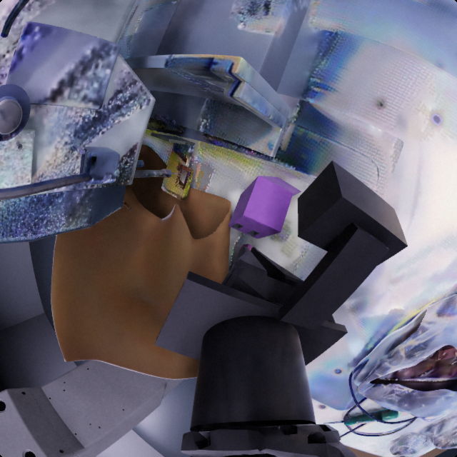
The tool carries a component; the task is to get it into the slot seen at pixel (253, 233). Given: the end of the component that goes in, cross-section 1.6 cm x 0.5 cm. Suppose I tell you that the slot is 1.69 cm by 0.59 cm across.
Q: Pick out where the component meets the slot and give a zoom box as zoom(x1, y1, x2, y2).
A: zoom(210, 190, 310, 290)
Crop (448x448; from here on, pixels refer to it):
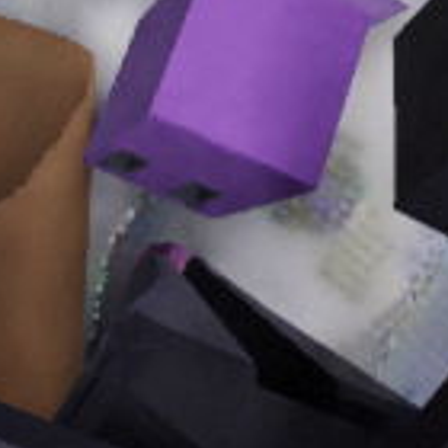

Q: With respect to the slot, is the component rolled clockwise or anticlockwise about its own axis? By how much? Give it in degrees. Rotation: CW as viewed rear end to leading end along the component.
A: Clockwise, 8 degrees

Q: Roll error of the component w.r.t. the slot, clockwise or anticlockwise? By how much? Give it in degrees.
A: Clockwise, 8 degrees

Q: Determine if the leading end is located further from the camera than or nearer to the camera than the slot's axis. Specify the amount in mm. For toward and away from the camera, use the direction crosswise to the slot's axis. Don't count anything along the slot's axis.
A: Can't tell exactly from this view: probably between 1 mm nearer and 12 mm further. I'd look again from closer, or from another side.

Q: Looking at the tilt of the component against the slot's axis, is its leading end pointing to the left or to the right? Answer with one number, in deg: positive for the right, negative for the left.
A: 0

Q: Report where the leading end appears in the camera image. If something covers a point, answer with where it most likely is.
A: (166, 246)

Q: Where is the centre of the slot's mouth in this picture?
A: (194, 194)

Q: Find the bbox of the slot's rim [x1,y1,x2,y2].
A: [169, 183, 220, 204]

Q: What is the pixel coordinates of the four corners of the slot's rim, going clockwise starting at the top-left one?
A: (169, 193), (194, 183), (220, 194), (193, 204)

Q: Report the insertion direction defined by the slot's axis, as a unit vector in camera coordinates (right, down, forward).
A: [0.36, -0.91, 0.21]

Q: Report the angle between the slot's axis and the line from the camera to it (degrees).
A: 77 degrees

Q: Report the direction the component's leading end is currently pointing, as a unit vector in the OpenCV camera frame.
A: [0.36, -0.91, 0.21]

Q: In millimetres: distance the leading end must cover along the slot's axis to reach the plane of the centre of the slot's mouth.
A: 11 mm

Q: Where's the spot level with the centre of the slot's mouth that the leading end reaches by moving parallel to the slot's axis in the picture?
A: (183, 199)

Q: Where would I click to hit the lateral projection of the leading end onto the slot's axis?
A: (176, 242)
